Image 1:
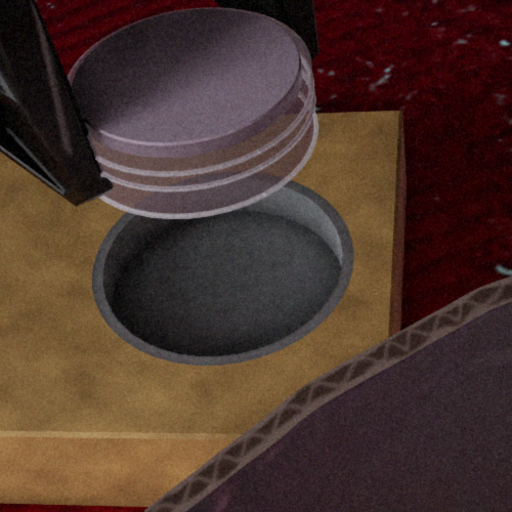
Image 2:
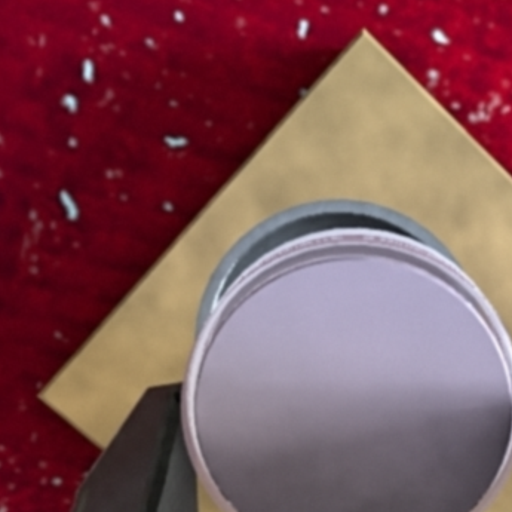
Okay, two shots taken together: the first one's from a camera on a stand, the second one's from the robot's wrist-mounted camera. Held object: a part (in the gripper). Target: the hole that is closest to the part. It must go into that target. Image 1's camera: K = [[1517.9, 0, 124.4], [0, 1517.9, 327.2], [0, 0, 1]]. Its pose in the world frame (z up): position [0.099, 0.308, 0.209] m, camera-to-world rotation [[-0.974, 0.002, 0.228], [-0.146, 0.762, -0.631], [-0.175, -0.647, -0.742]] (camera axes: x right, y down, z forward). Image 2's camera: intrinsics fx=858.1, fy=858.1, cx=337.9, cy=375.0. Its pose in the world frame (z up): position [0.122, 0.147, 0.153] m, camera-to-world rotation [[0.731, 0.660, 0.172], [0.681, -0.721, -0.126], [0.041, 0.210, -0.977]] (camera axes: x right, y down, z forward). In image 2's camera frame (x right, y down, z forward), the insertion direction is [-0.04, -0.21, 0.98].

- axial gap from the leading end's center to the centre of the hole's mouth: 28 mm
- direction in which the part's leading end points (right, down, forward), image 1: [0.17, 0.71, 0.68]
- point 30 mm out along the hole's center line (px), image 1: (196, 133)
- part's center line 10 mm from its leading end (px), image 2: (353, 407)
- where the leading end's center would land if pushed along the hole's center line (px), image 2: (342, 342)
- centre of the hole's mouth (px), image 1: (221, 263)
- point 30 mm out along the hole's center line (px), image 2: (349, 388)
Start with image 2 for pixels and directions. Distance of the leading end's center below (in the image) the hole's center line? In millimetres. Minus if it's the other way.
0
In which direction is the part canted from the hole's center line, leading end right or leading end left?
right
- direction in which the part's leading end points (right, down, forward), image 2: [0.02, -0.28, 0.96]
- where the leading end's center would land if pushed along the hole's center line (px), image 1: (220, 266)
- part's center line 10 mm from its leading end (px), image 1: (187, 91)
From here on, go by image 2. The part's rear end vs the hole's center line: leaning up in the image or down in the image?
down
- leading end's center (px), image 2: (353, 382)
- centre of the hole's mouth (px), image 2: (339, 345)
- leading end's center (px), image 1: (196, 143)
